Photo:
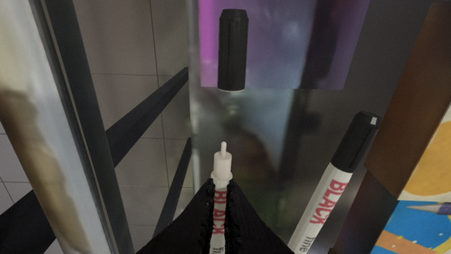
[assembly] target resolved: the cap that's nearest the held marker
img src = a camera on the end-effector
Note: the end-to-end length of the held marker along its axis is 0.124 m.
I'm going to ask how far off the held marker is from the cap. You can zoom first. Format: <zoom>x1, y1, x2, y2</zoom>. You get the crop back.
<zoom>140, 40, 300, 200</zoom>
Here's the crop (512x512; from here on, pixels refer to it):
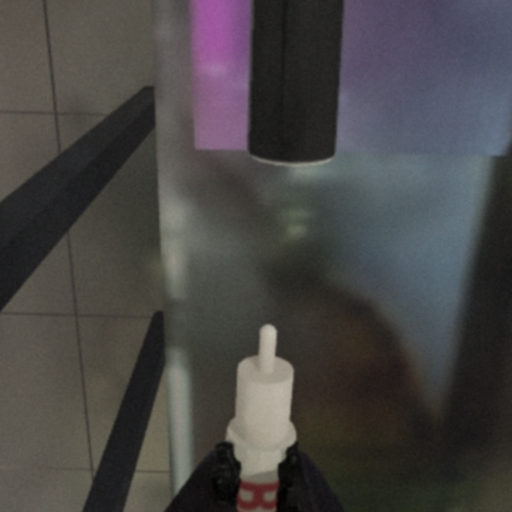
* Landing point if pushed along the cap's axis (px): [273, 158]
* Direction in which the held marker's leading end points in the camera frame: [0.06, -0.92, -0.39]
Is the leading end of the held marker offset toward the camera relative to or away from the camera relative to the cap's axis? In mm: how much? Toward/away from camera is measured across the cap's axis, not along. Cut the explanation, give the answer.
Toward, 1.8 mm
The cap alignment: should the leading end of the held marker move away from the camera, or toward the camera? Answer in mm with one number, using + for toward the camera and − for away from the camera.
-1.8
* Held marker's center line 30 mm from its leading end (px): [256, 506]
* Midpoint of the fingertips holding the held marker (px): [258, 479]
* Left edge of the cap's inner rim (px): [253, 153]
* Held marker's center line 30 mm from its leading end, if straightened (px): [263, 501]
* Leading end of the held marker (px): [268, 325]
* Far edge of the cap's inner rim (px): [291, 145]
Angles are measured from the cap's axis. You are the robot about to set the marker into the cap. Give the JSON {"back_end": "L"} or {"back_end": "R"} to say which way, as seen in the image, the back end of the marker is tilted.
{"back_end": "L"}
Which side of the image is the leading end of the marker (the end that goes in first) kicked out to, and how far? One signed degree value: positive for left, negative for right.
-2°
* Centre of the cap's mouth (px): [291, 154]
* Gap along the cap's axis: 21.9 mm
